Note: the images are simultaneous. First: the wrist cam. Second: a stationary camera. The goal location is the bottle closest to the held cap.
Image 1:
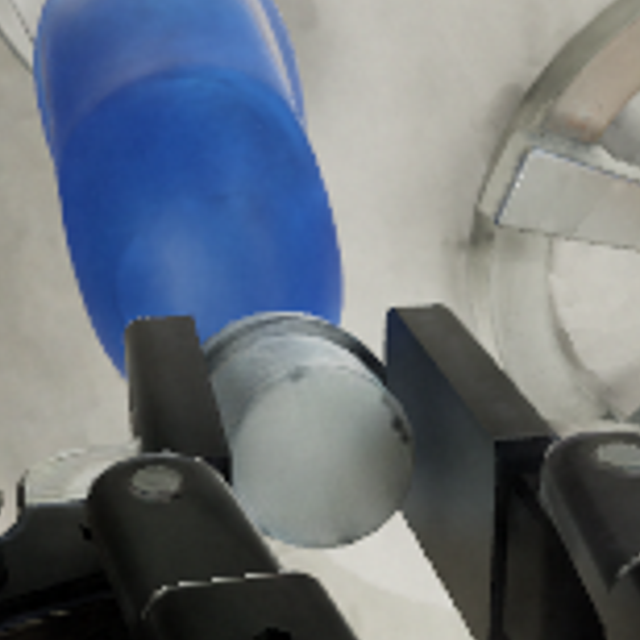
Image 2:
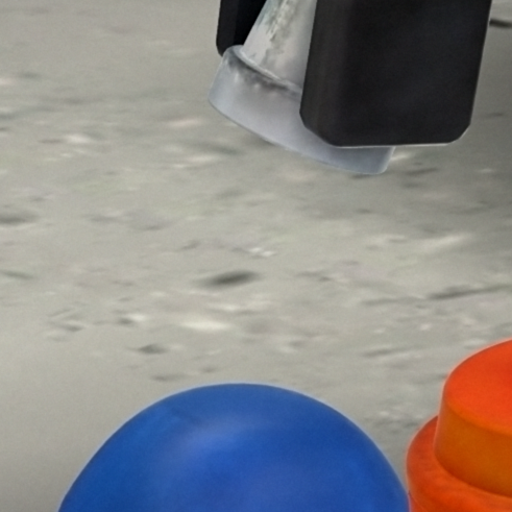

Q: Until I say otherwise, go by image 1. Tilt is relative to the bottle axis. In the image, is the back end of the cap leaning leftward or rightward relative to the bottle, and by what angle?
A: Rightward, 7.5°

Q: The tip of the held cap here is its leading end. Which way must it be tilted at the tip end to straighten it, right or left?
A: right

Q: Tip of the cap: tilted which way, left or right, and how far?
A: 7.5° to the left

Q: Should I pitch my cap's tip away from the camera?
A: No.

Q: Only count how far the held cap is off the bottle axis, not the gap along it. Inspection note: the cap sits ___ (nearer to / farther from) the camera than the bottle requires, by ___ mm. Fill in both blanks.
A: Nearer to, 6 mm

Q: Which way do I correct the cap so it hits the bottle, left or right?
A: left

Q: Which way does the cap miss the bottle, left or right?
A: right

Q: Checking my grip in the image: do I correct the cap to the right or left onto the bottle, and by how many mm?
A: Left, 4 mm
